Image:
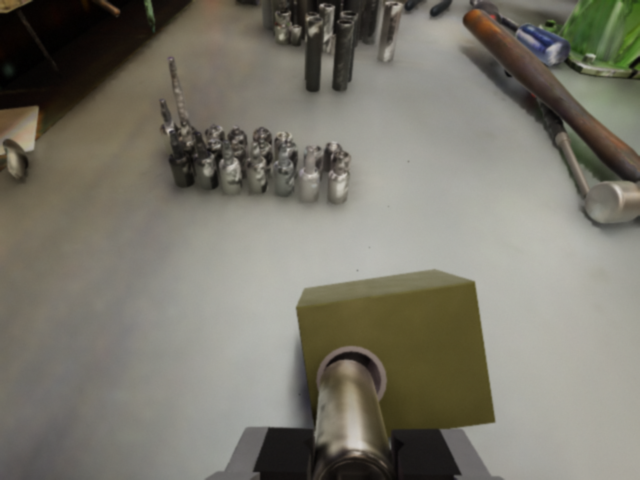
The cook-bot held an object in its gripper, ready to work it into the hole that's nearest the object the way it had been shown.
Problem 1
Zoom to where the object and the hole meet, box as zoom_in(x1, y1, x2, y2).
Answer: zoom_in(230, 280, 430, 480)
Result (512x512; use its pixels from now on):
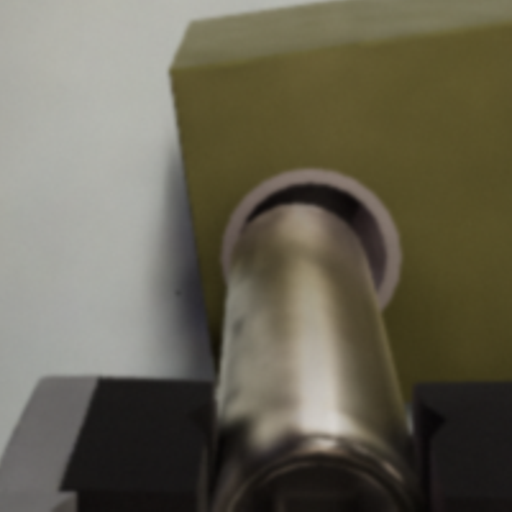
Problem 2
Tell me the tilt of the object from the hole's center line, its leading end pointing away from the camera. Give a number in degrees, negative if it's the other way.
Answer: -1.3
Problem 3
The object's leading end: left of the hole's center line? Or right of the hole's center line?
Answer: Left
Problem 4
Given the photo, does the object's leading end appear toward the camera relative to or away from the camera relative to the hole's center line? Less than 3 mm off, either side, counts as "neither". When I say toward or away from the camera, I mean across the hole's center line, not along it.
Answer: neither
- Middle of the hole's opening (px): (311, 257)
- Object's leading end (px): (298, 267)
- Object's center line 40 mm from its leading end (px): (313, 469)
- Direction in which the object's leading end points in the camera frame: [0.04, -0.04, 1.00]
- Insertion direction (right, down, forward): [0.02, -0.01, 1.00]
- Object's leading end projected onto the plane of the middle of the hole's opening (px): (297, 262)
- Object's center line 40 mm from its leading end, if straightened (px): (323, 457)
